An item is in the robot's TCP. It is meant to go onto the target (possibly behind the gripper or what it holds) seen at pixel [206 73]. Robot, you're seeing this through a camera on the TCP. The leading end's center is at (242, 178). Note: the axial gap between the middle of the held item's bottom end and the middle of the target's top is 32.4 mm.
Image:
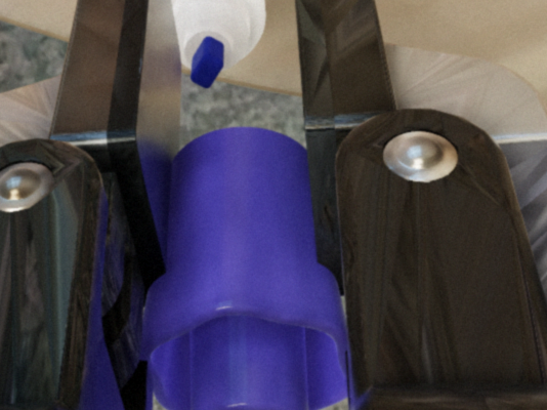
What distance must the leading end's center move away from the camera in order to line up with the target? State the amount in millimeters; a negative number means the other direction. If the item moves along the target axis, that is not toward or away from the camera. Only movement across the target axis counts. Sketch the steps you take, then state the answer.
Leading end at (242, 178), target at (206, 73)
Gap along the axis ≈ 32.4 mm
Pushed straight on, it lands at (240, 54)
Its miss has a component of 19.4 px nearer to the camera
Scale that way ≈ 6.73 px/mm
Offset = 19.4 / 6.73 = 2.9 mm
Answer: +2.9
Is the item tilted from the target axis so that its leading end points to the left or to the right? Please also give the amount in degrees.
1° left
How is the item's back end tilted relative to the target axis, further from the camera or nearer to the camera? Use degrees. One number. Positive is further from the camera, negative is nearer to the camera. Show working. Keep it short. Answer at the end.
Leading end at (242, 178)
20 mm back along its center line: (247, 347)
If it were straight, that would be at (245, 297)
The difference has a component of 56.6 px further from the camera
At about 9.27 px/mm, that's 56.6 / 9.27 = 6.1 mm
Its back end leans asin(6.1 / 20) = 18° that way, so its leading end points nearer to the camera
Answer: +18
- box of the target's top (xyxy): [187, 54, 226, 92]
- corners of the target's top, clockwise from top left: (206, 54), (226, 66), (207, 92), (187, 79)
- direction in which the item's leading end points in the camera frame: [0.03, -0.65, 0.76]
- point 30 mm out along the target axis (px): (200, 188)
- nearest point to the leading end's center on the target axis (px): (200, 200)
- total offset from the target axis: 5.3 mm
